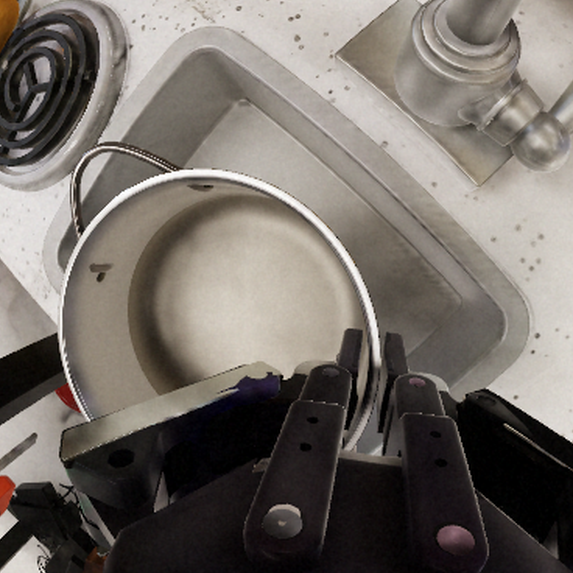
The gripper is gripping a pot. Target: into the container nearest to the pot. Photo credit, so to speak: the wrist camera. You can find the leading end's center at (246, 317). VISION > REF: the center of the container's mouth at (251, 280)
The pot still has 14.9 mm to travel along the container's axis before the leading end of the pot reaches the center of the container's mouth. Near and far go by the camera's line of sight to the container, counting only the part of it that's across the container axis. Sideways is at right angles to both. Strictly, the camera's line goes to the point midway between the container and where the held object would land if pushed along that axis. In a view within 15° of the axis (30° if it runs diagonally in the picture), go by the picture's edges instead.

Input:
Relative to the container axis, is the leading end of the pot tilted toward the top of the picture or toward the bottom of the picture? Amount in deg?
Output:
down, 1°

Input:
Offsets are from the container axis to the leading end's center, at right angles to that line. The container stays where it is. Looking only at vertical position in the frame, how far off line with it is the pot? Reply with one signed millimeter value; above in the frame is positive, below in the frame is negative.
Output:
-15 mm

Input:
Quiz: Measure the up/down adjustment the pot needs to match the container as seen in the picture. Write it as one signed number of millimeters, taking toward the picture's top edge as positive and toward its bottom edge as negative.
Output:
+15 mm

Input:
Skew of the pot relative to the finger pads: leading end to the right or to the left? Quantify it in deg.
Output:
right, 2°

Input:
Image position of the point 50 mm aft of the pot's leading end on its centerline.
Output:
(205, 347)

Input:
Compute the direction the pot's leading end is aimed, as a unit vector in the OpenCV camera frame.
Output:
[0.12, -0.34, 0.93]

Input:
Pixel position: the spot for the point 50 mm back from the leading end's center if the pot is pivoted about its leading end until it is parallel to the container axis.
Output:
(206, 348)

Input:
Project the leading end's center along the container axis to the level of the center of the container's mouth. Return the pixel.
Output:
(255, 311)
